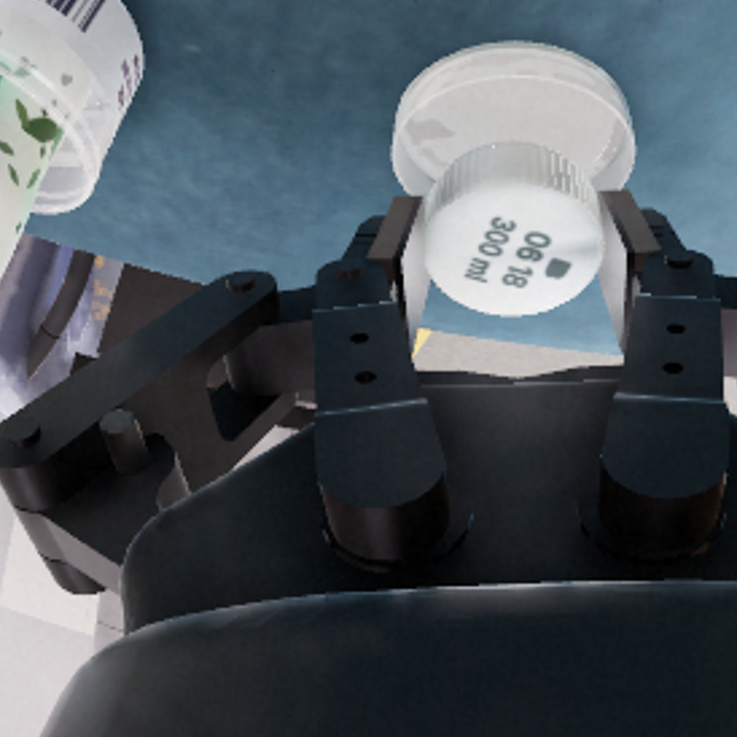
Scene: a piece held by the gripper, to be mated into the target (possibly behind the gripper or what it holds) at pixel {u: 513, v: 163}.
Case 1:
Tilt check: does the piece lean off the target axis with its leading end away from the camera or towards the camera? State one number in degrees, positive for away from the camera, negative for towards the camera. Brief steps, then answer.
If it were straight, the piece would be seen about 55° from end-on
It's seen about 38° from end-on
Its back end leans 55 - 38 = 17° towards the camera, so its leading end points away from the camera
Final answer: 17
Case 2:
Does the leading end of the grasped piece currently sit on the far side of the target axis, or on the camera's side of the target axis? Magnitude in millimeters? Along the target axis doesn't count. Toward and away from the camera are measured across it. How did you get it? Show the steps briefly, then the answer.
Leading end at (511, 208), target at (513, 163)
Gap along the axis ≈ 11.0 mm
Pushed straight in, it lands at (511, 172)
Its miss has a component of 8.6 px away from the camera
Scale that way ≈ 2.53 px/mm
Offset = 8.6 / 2.53 = 3.4 mm
Final answer: 3.4 mm to the far side
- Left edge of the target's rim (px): (395, 165)
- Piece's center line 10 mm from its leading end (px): (512, 235)
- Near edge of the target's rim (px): (512, 77)
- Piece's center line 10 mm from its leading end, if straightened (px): (512, 243)
